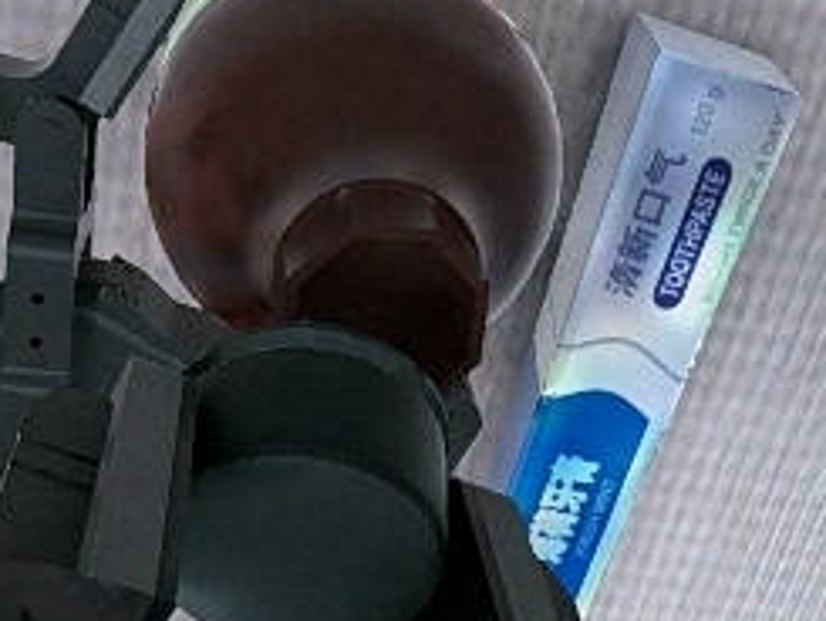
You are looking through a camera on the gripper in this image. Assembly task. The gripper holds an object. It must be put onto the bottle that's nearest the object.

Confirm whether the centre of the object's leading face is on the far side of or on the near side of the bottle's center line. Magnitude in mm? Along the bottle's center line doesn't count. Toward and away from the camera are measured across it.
far side, 7 mm
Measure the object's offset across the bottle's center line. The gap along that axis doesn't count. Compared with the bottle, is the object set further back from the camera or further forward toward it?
Further back
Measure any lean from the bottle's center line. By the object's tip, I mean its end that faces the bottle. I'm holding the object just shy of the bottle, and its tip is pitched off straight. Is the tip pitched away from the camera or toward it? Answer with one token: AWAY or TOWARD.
TOWARD
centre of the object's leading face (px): [307, 434]
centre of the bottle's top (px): [386, 322]
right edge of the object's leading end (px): [449, 428]
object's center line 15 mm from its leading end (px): [296, 541]
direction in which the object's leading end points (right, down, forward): [0.04, -0.65, 0.75]
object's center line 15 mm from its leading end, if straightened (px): [313, 514]
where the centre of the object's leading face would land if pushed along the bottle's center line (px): [304, 388]
